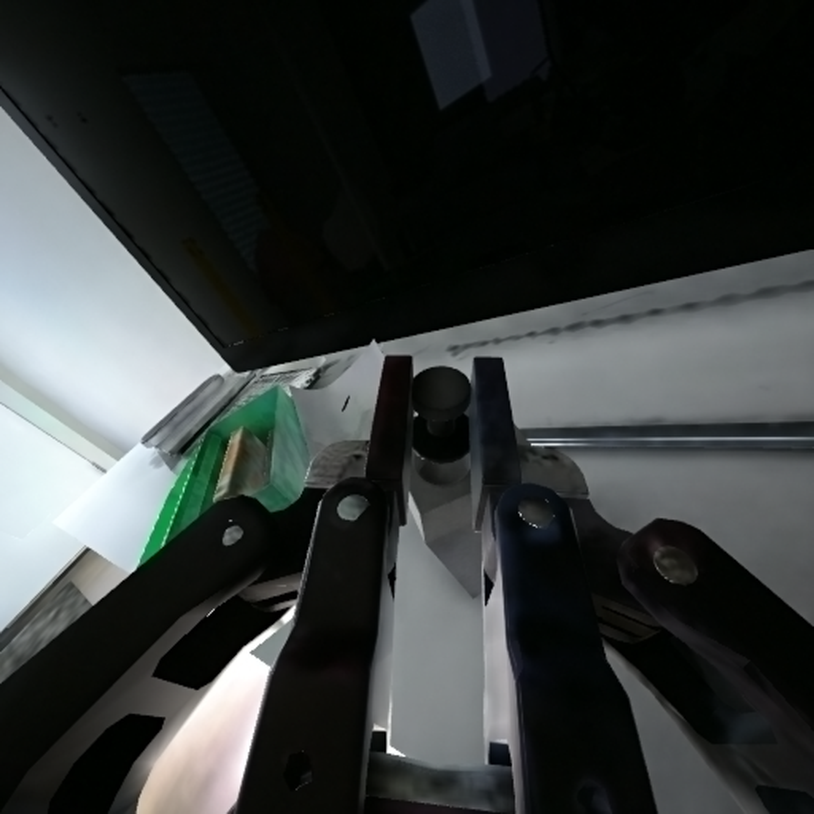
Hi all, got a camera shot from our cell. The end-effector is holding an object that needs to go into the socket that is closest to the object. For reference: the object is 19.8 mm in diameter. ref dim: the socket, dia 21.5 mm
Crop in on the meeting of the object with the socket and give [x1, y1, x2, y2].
[310, 360, 580, 630]
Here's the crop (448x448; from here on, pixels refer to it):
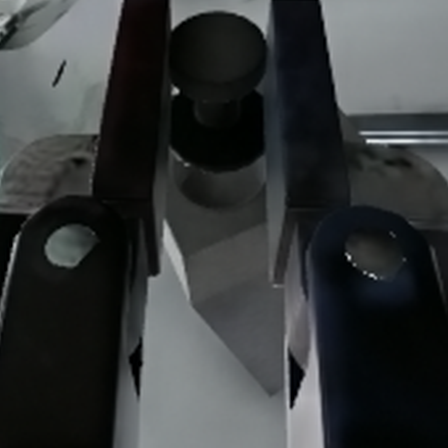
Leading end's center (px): (218, 129)
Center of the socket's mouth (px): (219, 167)
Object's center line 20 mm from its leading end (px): (215, 52)
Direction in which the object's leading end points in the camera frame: [0.09, 0.66, 0.74]
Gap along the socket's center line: 29 mm
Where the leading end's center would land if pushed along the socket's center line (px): (223, 208)

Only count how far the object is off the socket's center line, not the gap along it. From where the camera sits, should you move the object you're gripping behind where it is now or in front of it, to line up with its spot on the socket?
Behind

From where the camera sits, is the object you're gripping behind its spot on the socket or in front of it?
In front

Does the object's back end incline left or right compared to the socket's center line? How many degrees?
Right, 1.0°
